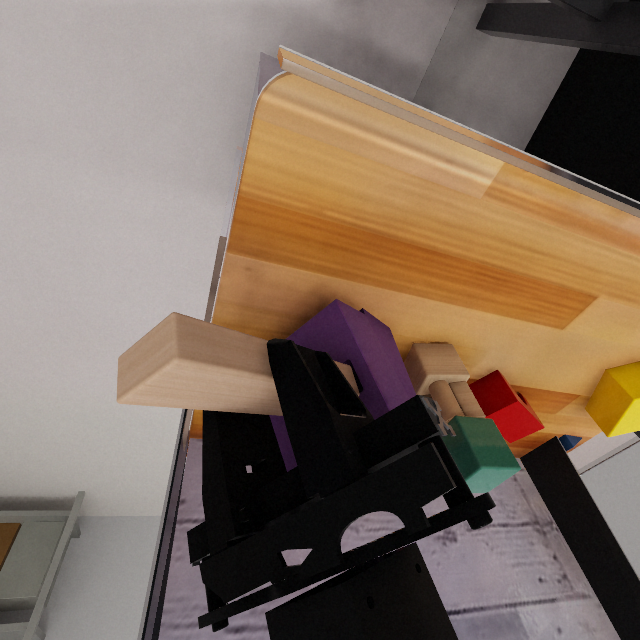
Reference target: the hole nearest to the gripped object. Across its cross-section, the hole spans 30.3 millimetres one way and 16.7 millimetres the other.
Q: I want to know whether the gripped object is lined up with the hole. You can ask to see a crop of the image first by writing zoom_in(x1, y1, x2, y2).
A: zoom_in(160, 260, 450, 550)
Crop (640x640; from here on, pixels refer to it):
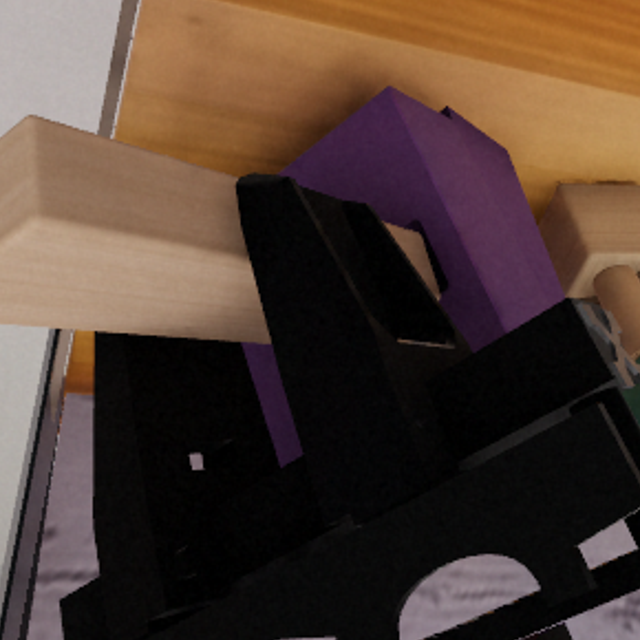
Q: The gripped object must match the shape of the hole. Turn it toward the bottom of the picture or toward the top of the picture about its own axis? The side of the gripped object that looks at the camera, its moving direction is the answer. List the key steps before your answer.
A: Across its leading end, its midline runs from (368, 259) to (387, 326)
Matched to the hole, that would run from (365, 260) to (390, 324)
So it's rolled about 7° toward the bottom of the picture
=> up
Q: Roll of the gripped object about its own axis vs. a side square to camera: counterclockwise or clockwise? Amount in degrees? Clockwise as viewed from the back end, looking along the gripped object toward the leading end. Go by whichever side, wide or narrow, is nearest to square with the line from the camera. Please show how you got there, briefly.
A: Across its leading end, its midline runs from (368, 259) to (387, 326)
Square to the camera, that would run from (383, 256) to (371, 328)
So it's rolled about 30° counterclockwise
=> counterclockwise, 30°
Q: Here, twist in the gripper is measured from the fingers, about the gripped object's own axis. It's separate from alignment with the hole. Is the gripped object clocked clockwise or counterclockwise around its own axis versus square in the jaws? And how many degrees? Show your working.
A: Across its leading end, its midline runs from (368, 259) to (387, 326)
Square in the fingers, that would run from (365, 261) to (390, 324)
So it's rolled about 7° clockwise
=> clockwise, 7°
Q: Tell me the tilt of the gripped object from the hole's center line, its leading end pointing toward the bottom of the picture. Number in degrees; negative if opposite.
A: 0
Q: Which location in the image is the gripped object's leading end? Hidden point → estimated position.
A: (377, 291)
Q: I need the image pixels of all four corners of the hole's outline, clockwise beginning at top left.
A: (315, 288), (418, 217), (450, 287), (340, 357)
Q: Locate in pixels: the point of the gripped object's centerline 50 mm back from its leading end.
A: (201, 260)
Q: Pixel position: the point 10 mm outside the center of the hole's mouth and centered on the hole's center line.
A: (350, 282)
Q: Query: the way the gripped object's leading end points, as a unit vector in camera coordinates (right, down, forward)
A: [0.59, 0.26, 0.76]
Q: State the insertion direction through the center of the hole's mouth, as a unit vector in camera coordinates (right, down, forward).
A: [0.59, 0.26, 0.76]
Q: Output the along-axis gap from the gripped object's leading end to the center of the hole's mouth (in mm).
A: 0.6 mm
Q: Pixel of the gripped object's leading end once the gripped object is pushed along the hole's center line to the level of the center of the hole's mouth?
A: (379, 292)
